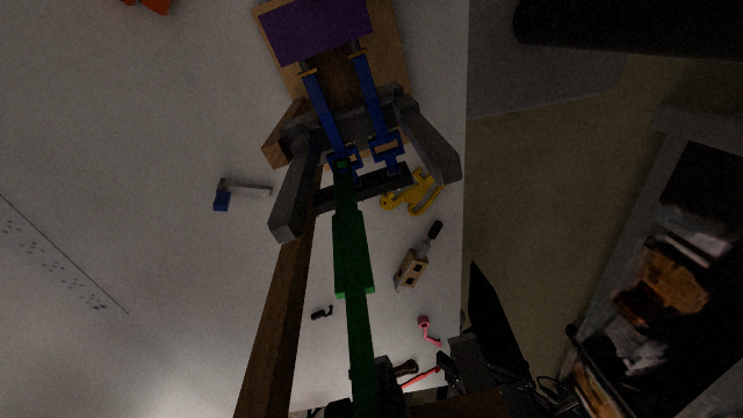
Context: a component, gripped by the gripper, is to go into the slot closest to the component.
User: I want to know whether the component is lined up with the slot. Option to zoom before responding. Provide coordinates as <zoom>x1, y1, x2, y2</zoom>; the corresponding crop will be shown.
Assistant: <zoom>270, 100, 390, 220</zoom>
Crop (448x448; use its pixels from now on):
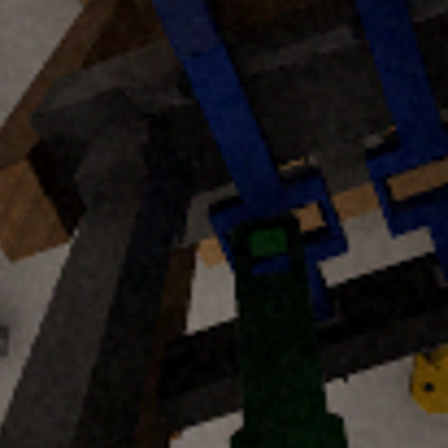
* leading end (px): [266, 221]
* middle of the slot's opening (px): [279, 234]
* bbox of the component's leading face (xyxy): [236, 209, 295, 233]
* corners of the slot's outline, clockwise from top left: [227, 234], [318, 201], [331, 235], [241, 267]
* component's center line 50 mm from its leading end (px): [285, 404]
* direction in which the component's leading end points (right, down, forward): [-0.14, -0.66, 0.74]
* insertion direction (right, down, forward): [-0.09, -0.55, 0.83]
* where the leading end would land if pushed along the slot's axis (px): [266, 218]
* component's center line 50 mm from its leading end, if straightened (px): [265, 362]
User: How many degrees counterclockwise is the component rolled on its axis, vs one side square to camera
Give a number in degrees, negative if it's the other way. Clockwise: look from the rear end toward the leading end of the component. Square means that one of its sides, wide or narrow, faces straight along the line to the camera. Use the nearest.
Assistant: 5
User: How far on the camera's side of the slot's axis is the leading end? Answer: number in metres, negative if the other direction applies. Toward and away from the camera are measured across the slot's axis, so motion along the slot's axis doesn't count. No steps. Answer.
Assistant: 0.0033
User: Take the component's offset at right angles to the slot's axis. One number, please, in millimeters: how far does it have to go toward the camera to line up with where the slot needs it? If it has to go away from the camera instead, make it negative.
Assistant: -3.3 mm
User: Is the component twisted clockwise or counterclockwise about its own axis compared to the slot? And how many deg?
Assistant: clockwise, 11°
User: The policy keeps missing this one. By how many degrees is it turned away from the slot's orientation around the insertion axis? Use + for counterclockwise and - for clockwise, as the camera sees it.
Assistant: -11°
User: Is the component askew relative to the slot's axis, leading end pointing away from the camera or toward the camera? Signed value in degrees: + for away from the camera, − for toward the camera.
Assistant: -9
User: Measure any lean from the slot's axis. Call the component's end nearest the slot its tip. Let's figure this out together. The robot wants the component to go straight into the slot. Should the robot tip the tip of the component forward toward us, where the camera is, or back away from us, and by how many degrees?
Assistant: Back away from us, 9 degrees.
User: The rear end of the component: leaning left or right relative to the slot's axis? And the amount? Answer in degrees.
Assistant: right, 3°
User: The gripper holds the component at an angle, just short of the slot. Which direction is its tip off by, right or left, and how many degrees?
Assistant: Left, 3 degrees
